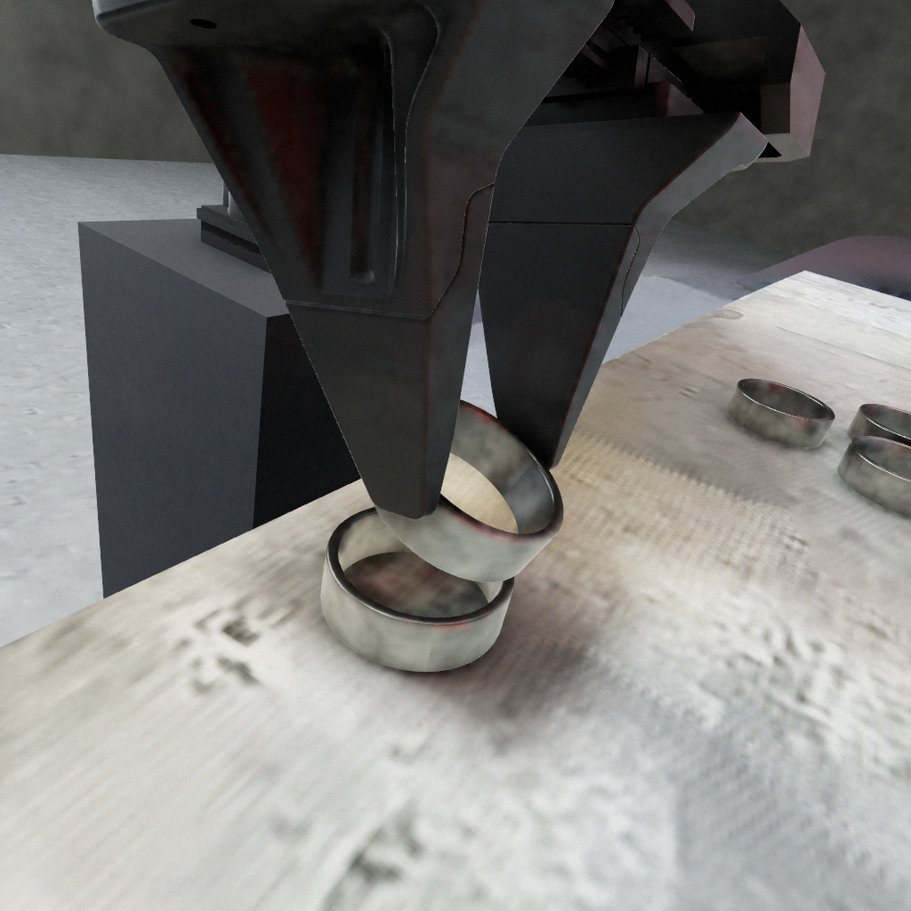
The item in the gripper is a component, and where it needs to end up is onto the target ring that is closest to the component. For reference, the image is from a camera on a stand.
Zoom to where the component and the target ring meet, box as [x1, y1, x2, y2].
[180, 320, 580, 720]
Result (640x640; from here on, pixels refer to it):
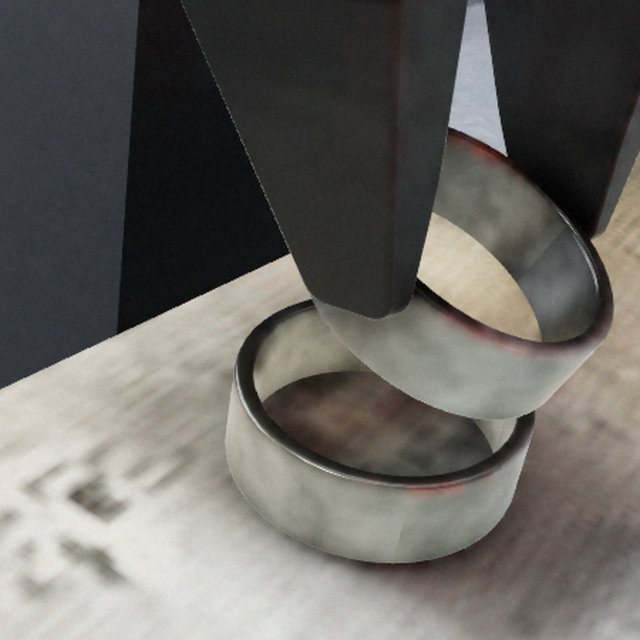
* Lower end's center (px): [431, 293]
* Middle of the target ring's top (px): [388, 379]
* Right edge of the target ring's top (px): [537, 413]
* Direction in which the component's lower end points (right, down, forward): [-0.52, 0.68, 0.51]
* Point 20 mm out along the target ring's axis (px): [418, 243]
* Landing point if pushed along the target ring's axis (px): [414, 367]
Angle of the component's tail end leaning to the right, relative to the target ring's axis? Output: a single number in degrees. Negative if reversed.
21
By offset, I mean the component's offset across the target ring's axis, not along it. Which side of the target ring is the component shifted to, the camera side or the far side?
The far side, 3.6 mm.
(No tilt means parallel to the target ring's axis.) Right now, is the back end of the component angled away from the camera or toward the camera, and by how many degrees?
Toward the camera, 5 degrees
